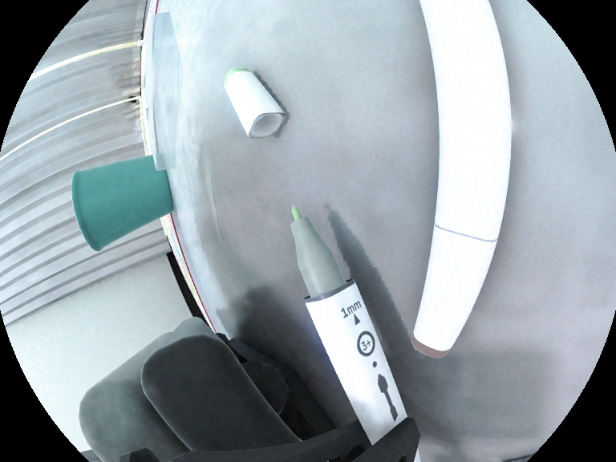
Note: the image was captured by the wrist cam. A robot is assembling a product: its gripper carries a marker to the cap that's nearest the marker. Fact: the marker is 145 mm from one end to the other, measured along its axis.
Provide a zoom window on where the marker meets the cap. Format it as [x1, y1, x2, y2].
[160, 70, 410, 320]
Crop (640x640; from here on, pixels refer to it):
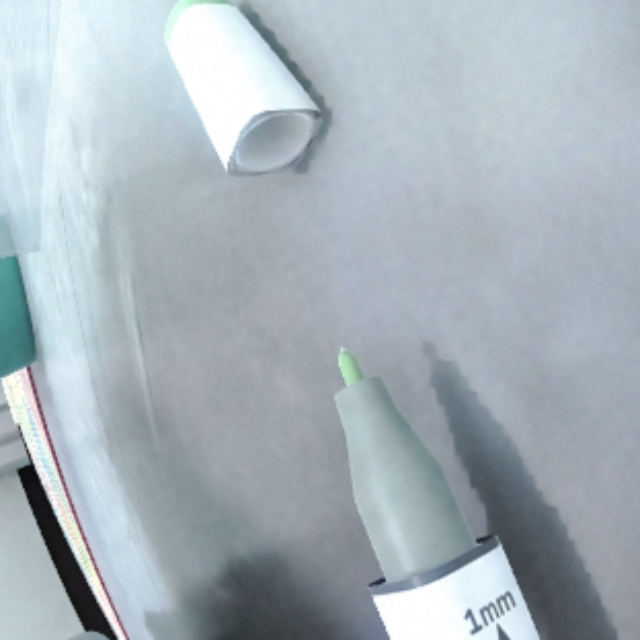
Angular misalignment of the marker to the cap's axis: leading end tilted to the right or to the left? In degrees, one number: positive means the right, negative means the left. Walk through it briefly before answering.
Leading end at (341, 346)
30 mm back along its center line: (432, 564)
If it were straight, that would be at (456, 550)
The difference has a component of 26.6 px to the left
At about 8.04 px/mm, that's 26.6 / 8.04 = 3.3 mm
Its rear end leans asin(3.3 / 30) = 6° that way, so its leading end points to the right
Final answer: 6
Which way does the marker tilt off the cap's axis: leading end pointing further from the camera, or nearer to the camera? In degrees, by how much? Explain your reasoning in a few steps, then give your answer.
If it were straight, the marker would be seen about 75° from end-on
It's seen about 73° from end-on
Its rear end leans 75 - 73 = 2° nearer to the camera, so its leading end points further from the camera
Final answer: further, 2°
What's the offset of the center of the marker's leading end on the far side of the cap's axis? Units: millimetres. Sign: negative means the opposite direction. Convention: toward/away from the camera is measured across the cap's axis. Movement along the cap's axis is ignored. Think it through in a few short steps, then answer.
Leading end at (341, 346), cap at (274, 143)
Gap along the axis ≈ 34.7 mm
Pushed straight in, it lands at (234, 156)
Its miss has a component of 9.6 px nearer to the camera
Scale that way ≈ 3.77 px/mm
Offset = 9.6 / 3.77 = 2.5 mm
Final answer: -2.5
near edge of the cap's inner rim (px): (263, 121)
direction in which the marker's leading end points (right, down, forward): [-0.38, -0.91, 0.17]
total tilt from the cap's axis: 7°
